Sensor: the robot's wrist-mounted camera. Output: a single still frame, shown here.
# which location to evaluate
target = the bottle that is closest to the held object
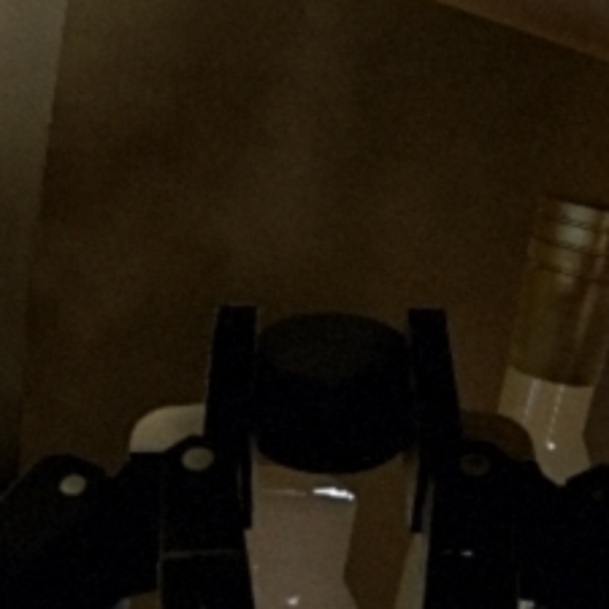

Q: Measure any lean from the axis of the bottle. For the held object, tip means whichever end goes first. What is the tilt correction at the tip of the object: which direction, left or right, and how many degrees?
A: Left, 8°
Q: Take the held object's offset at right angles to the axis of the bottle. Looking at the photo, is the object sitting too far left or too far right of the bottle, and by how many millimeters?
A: Too far right, 5 mm
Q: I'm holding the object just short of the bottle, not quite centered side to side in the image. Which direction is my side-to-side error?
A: Rightward.
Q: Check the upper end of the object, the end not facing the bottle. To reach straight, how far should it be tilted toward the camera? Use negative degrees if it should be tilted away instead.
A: -11°
